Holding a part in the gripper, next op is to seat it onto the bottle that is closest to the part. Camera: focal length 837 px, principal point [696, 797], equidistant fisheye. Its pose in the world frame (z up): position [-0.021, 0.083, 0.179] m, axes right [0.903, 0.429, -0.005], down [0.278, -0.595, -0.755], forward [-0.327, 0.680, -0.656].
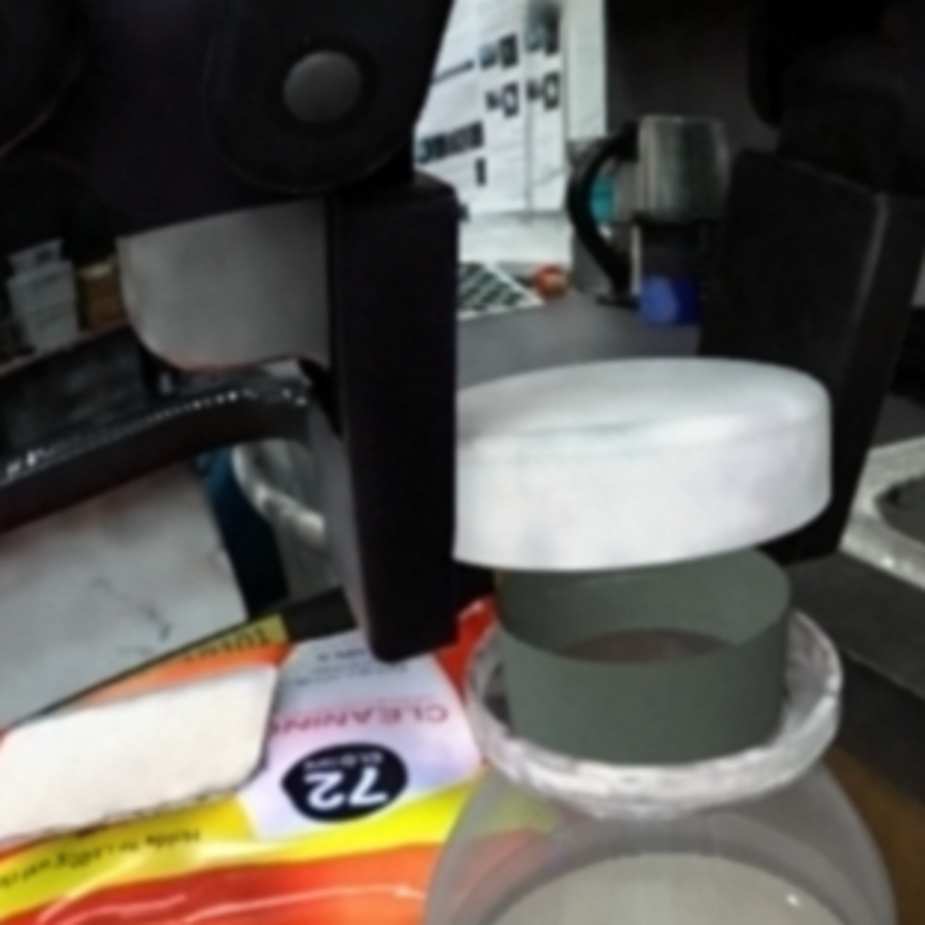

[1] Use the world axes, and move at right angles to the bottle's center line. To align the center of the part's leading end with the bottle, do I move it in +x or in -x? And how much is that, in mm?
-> +x, 2.6 mm
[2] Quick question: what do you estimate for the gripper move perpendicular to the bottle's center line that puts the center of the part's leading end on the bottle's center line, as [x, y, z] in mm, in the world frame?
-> [2.6, -0.1, 0.0]
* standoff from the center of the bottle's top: 15.1 mm
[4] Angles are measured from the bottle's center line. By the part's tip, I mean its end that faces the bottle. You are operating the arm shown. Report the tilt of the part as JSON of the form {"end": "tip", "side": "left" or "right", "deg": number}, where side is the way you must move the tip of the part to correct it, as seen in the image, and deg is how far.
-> {"end": "tip", "side": "left", "deg": 2}
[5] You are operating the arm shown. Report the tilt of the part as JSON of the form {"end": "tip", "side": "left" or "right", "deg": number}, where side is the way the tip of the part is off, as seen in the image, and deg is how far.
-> {"end": "tip", "side": "right", "deg": 2}
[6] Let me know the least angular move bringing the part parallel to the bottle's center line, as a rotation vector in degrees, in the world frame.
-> [2, 4, 0]
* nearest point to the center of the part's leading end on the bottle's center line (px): [646, 499]
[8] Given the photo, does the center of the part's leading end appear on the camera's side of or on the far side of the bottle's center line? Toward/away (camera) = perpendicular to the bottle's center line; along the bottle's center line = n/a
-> far side
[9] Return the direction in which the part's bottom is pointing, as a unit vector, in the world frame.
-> [0.06, -0.03, -1.00]
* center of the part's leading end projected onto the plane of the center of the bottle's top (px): [627, 646]
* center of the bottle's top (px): [652, 652]
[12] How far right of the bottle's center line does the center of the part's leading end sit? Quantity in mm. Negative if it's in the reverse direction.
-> -2.2
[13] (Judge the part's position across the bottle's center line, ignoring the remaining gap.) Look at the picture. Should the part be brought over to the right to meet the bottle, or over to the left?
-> right
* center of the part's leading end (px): [619, 494]
